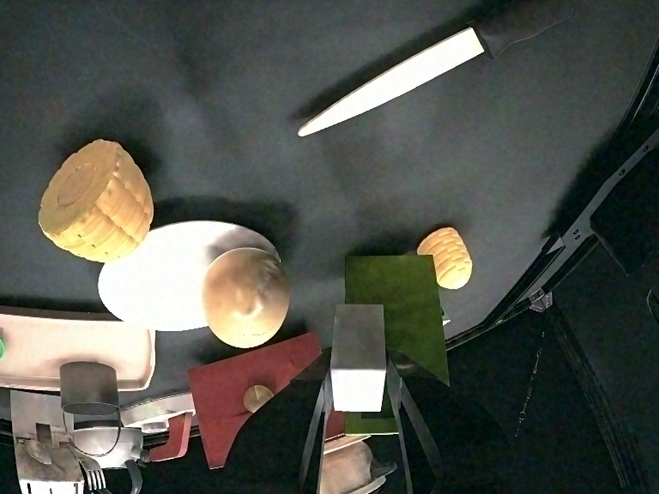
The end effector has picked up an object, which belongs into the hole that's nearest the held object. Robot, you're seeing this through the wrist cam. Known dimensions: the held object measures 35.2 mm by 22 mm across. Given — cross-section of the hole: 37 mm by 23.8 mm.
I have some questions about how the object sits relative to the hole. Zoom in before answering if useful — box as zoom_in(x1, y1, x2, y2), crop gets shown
zoom_in(290, 280, 450, 440)
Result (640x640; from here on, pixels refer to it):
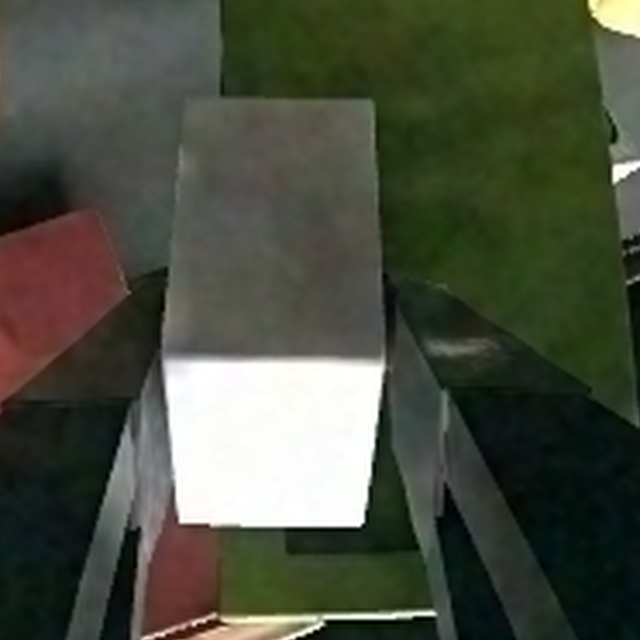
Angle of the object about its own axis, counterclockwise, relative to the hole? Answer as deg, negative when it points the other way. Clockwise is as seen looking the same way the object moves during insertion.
-2
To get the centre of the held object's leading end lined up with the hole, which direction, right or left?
Right
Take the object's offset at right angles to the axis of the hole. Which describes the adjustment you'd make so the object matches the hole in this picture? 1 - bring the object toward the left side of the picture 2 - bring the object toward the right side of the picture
2
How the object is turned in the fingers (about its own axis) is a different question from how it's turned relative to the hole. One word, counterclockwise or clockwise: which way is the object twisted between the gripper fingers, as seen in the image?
clockwise
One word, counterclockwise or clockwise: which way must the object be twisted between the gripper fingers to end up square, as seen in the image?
counterclockwise
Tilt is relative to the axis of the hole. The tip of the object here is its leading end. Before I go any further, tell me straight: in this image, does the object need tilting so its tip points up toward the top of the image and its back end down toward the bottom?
Yes
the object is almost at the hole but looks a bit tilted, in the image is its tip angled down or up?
its tip is angled down.
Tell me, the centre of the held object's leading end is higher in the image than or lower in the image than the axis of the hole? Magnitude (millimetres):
0.2 mm lower
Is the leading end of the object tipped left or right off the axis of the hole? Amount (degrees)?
0°
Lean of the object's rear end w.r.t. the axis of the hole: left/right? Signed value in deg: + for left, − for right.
0
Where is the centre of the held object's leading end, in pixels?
(274, 402)
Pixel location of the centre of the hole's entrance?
(369, 418)
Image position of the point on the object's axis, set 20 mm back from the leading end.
(276, 309)
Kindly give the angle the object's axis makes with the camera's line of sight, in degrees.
32
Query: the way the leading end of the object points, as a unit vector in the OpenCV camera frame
[0.06, 0.82, 0.57]
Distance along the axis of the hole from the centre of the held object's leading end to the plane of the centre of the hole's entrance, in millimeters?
Unclear from nearly end-on: roughly 3 to 22 mm. A side view would help.
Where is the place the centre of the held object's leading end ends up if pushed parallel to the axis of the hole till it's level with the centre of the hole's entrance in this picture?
(271, 423)
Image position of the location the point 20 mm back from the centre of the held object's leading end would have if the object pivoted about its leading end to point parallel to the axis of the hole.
(279, 371)
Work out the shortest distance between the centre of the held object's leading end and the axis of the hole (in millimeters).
13.0
